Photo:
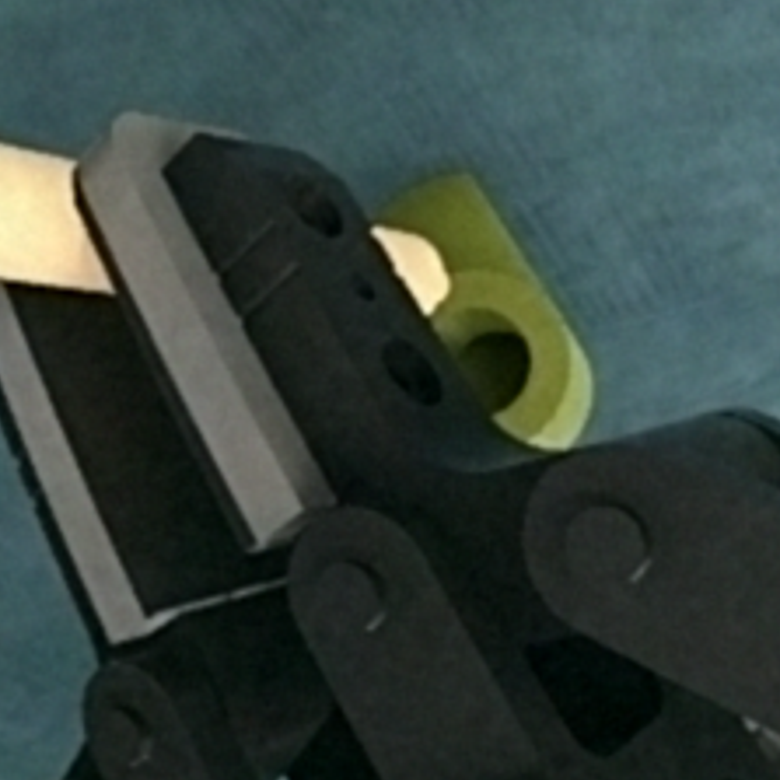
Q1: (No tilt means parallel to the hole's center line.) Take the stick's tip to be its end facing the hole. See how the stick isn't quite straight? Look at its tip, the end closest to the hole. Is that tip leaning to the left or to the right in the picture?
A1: Right

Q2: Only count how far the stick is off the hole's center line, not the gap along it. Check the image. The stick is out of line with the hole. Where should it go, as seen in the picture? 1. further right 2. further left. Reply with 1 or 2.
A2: 1

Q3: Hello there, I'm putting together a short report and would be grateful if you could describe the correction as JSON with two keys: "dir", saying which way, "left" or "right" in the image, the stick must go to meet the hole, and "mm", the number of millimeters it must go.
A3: {"dir": "right", "mm": 1.8}

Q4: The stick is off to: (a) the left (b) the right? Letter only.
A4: a

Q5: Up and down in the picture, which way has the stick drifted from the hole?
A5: Up

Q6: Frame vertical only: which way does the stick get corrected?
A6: Toward the bottom

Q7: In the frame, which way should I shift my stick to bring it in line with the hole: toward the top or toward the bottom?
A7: bottom

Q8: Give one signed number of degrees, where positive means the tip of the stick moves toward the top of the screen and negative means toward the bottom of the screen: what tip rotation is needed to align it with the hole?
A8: -4

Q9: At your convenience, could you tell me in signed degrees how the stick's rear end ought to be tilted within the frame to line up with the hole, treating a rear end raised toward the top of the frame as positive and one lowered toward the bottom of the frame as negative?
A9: +4°
